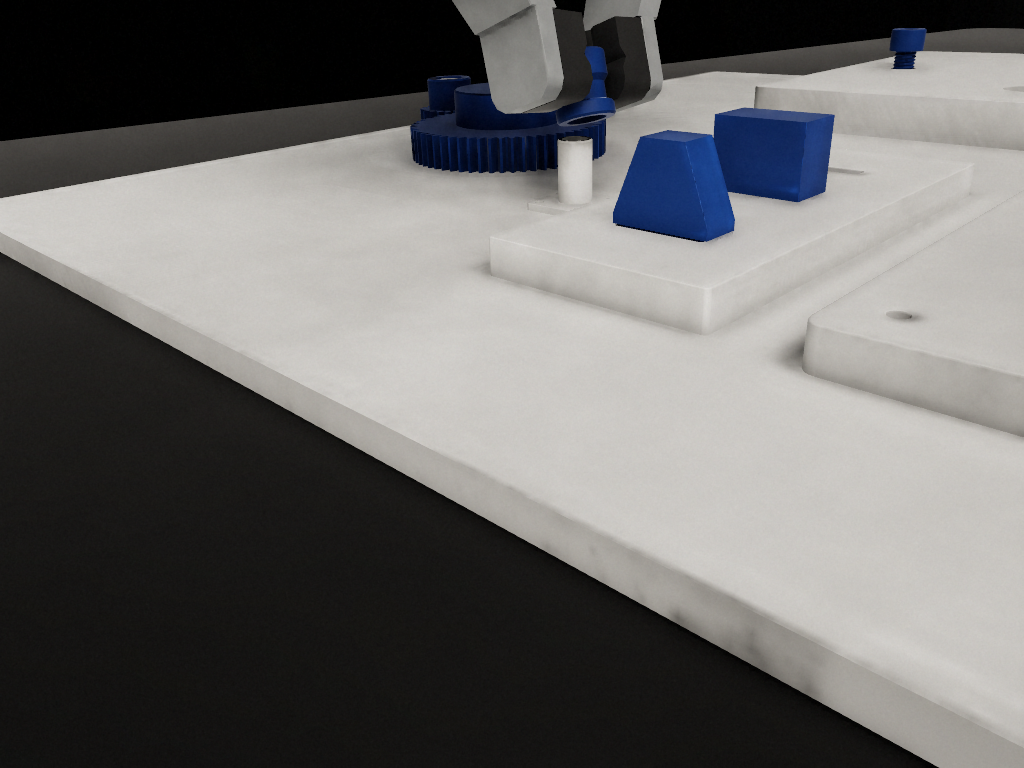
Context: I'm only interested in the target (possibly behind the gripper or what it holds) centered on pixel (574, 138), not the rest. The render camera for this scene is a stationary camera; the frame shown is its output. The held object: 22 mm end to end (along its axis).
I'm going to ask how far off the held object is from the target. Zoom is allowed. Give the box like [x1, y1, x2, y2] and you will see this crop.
[540, 90, 640, 190]
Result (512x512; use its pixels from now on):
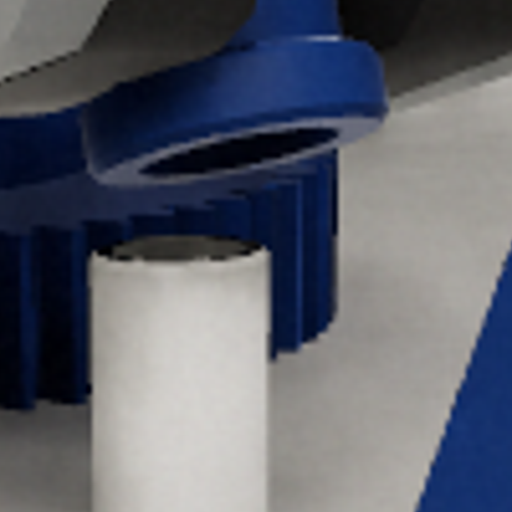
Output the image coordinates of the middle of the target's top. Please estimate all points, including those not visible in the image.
[179, 249]
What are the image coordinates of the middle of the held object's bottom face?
[239, 152]
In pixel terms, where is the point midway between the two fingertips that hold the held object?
[227, 111]
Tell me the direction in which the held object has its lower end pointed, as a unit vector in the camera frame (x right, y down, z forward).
[0.18, 0.97, 0.14]
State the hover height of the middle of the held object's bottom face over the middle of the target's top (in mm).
4.9
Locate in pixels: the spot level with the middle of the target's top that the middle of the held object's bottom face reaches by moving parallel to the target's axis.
[239, 264]
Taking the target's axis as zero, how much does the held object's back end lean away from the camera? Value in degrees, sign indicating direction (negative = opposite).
17
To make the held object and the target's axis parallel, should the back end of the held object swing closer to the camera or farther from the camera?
closer
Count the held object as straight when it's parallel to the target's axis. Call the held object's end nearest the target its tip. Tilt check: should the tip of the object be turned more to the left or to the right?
left
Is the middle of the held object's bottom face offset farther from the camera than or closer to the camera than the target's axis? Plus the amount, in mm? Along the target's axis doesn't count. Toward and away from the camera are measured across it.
4.4 mm closer
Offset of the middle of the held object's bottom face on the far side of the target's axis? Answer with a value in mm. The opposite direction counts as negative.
-4.4
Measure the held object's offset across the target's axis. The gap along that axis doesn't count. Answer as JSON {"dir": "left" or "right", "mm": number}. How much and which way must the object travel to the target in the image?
{"dir": "left", "mm": 2.8}
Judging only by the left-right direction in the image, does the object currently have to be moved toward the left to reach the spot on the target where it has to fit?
Yes
